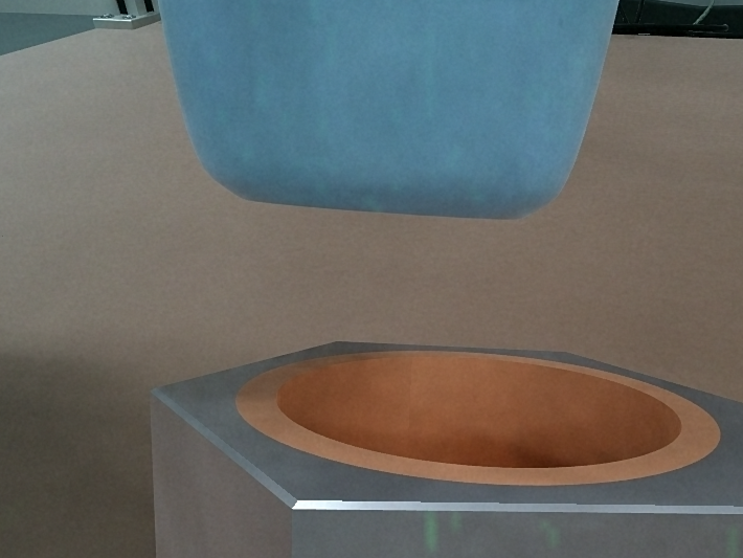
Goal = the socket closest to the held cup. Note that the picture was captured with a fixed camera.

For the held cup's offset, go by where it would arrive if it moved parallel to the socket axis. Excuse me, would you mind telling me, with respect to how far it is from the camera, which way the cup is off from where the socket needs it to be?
Too far from the camera
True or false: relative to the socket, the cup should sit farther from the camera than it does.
False
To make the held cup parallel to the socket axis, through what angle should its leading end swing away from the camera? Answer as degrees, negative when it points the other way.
0
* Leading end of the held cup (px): [385, 208]
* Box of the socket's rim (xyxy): [277, 356, 680, 467]
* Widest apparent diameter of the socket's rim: 404 px
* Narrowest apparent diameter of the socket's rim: 107 px
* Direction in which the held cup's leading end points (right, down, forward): [-0.07, 0.96, 0.26]
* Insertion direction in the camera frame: [-0.08, 0.96, 0.26]
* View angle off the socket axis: 75 degrees
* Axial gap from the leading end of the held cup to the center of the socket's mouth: 29.5 mm
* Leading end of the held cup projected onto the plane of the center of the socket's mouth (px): [378, 386]
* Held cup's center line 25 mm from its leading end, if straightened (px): [392, 40]
